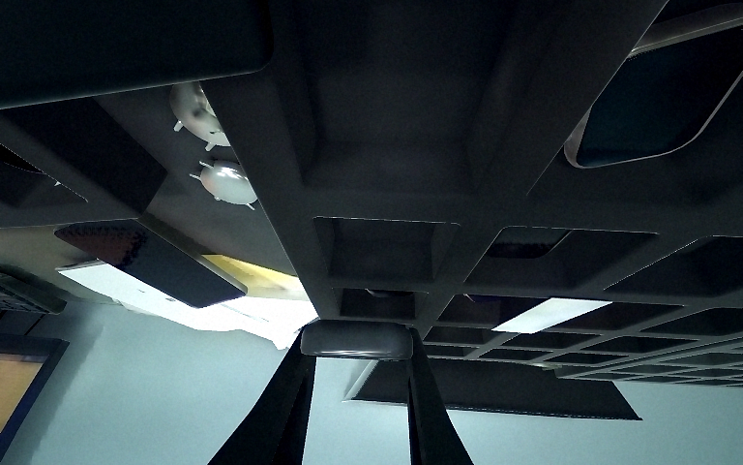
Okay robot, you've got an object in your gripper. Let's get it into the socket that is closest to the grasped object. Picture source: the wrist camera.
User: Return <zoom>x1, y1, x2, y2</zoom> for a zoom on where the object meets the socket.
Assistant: <zoom>180, 50, 580, 450</zoom>
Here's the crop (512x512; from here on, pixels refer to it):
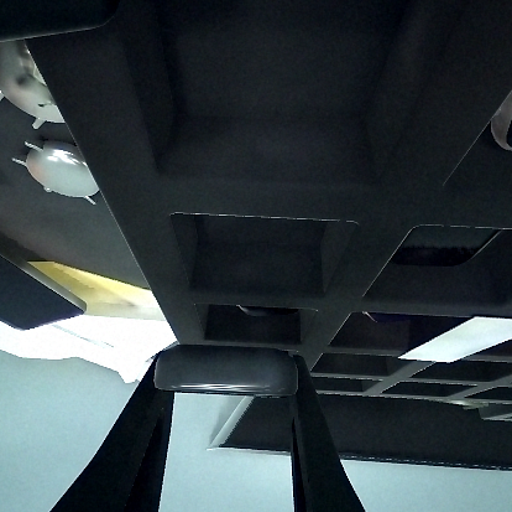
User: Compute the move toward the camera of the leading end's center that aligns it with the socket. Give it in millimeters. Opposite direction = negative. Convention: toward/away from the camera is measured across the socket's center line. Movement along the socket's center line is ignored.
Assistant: -10.5
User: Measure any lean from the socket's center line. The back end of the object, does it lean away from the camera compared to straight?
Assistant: Yes
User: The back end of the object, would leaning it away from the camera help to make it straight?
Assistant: No
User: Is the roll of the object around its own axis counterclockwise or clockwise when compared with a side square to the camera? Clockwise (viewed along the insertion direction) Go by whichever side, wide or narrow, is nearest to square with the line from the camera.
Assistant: counterclockwise
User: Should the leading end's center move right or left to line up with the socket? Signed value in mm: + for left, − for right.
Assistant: -7.7
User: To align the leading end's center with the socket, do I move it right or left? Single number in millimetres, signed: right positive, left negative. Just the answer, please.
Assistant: 7.7
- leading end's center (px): (231, 351)
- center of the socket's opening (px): (259, 263)
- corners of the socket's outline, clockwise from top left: (165, 213), (361, 222), (324, 298), (189, 290)
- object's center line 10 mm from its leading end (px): (229, 387)
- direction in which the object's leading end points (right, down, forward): [0.04, -0.92, 0.39]
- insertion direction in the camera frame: [0.05, -0.84, 0.54]
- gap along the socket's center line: 36.0 mm
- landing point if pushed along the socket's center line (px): (239, 248)
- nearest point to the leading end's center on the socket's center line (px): (255, 361)
